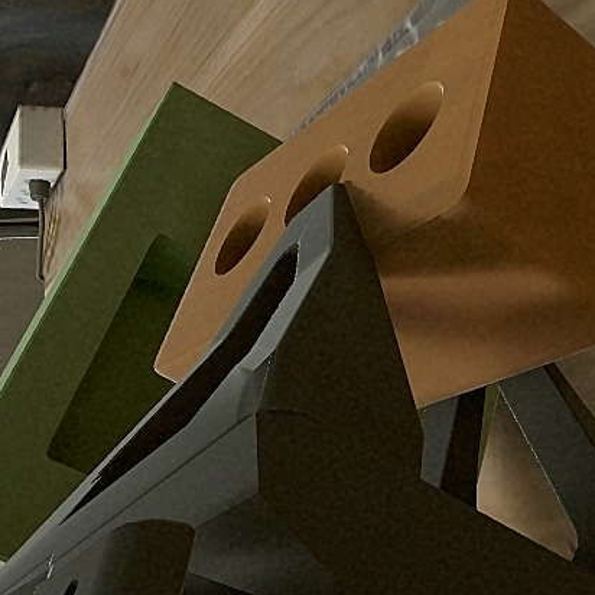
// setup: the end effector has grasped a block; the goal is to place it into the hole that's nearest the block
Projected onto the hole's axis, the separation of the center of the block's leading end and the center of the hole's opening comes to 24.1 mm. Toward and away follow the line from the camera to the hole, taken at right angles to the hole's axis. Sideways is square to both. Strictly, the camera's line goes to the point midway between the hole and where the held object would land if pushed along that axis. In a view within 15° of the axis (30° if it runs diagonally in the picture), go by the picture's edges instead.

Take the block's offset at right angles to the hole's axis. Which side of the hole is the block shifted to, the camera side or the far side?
The far side, 15 mm.
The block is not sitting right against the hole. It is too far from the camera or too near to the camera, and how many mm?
Too far from the camera, by 15 mm.
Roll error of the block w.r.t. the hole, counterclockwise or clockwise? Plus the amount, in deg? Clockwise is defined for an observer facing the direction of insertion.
clockwise, 1 degree
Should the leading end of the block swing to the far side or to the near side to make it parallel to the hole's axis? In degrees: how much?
far side, 11 degrees
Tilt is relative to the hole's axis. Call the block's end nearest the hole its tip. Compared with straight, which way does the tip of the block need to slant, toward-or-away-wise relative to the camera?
Away from the camera
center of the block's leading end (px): [263, 310]
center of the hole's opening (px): [188, 374]
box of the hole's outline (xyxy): [42, 231, 308, 530]
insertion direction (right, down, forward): [-0.49, 0.38, 0.79]
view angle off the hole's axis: 19 degrees
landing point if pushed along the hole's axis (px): [230, 331]
